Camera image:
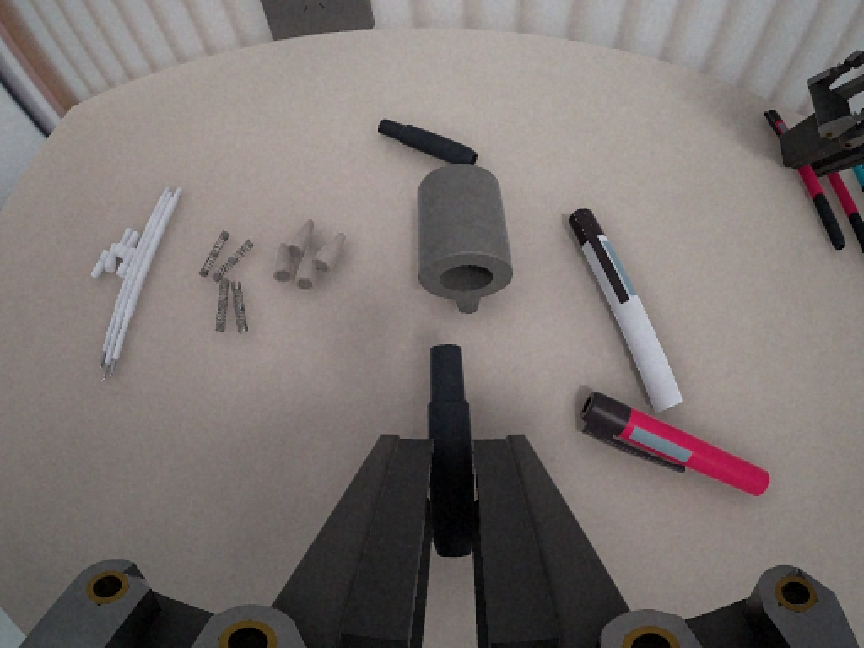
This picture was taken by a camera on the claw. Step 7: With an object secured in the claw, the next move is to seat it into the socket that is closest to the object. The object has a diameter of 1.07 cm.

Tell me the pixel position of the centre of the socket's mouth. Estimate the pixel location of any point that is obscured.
(466, 279)

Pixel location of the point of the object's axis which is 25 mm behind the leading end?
(450, 449)

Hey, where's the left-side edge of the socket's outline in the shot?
(439, 280)

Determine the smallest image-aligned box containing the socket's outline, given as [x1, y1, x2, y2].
[439, 265, 493, 291]

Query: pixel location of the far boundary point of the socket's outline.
(466, 291)

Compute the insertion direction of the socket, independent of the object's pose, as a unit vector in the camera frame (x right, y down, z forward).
[-0.03, -0.92, 0.38]

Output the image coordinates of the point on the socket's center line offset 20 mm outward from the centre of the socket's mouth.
(470, 342)

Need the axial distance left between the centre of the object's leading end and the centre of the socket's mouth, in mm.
24.5

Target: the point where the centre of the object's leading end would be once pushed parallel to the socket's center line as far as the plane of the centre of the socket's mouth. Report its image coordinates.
(441, 264)

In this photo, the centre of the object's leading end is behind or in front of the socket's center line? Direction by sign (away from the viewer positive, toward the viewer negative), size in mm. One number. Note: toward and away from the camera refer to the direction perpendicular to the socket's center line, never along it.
-9.4

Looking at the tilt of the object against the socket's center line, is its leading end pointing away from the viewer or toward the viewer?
toward
